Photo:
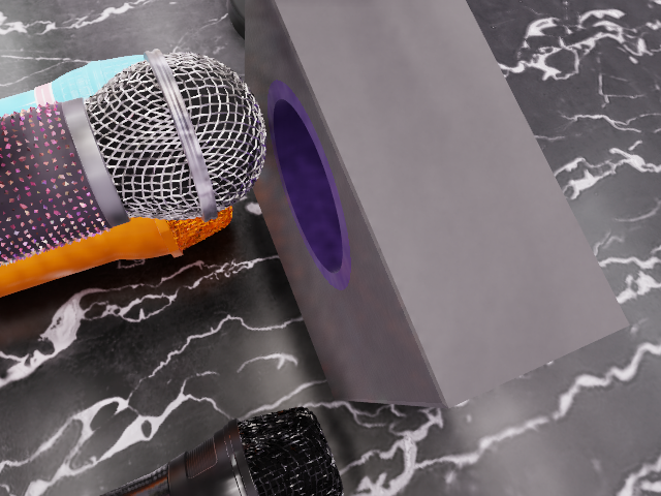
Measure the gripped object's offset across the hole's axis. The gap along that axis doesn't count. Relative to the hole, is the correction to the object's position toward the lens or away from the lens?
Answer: Toward the lens

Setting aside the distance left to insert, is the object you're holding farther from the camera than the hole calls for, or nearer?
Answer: Farther

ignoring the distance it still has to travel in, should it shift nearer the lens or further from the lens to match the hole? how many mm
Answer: nearer the lens, 12.9 mm

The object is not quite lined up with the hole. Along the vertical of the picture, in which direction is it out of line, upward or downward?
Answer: Upward

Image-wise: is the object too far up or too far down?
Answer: Too far up
